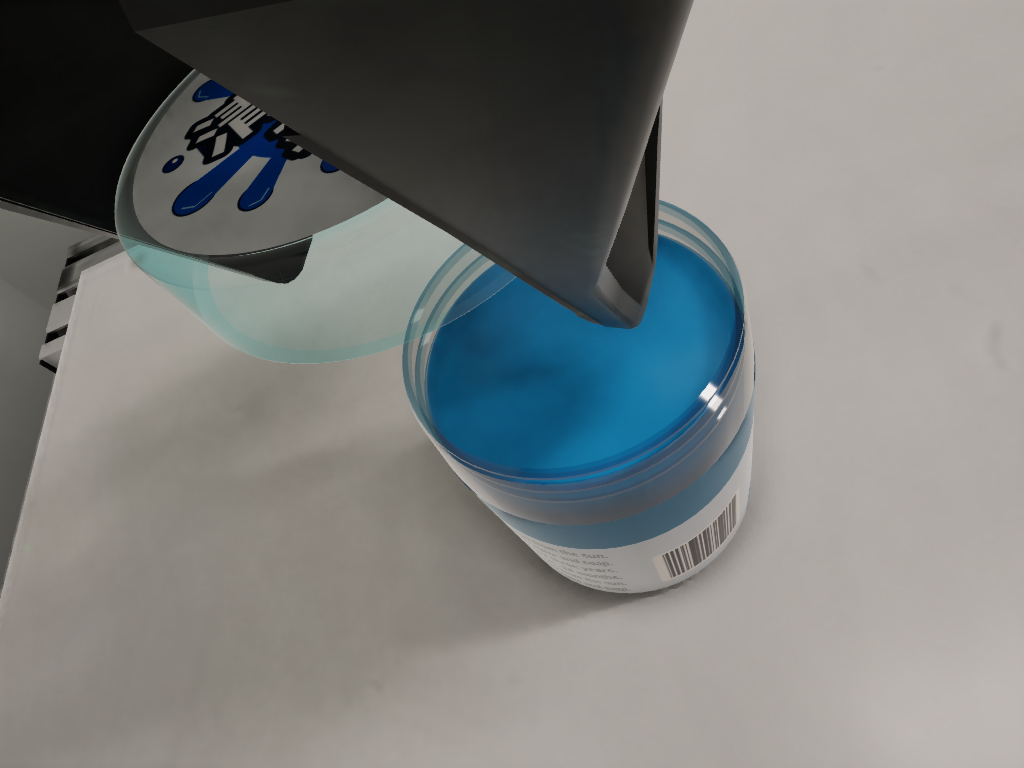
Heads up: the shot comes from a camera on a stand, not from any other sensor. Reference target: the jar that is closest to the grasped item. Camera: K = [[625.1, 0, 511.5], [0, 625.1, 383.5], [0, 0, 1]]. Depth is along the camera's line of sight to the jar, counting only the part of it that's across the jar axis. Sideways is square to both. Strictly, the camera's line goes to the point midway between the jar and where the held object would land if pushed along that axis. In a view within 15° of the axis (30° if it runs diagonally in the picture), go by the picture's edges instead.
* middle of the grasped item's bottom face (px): (386, 177)
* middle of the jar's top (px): (559, 315)
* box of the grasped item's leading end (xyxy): [195, 38, 607, 365]
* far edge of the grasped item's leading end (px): (346, 81)
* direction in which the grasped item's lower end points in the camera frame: [0.32, 0.51, 0.80]
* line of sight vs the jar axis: 40°
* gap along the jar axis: 34.1 mm
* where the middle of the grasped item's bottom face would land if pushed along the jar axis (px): (470, 316)

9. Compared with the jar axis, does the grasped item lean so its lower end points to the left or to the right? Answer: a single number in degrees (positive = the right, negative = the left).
0

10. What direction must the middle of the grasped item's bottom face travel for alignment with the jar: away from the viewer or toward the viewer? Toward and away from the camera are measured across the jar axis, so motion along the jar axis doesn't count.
toward

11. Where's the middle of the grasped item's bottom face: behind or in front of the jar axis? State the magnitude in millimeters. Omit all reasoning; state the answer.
behind, 10.0 mm

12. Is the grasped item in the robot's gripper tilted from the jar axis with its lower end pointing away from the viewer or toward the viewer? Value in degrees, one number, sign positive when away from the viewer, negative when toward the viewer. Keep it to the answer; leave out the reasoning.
-1
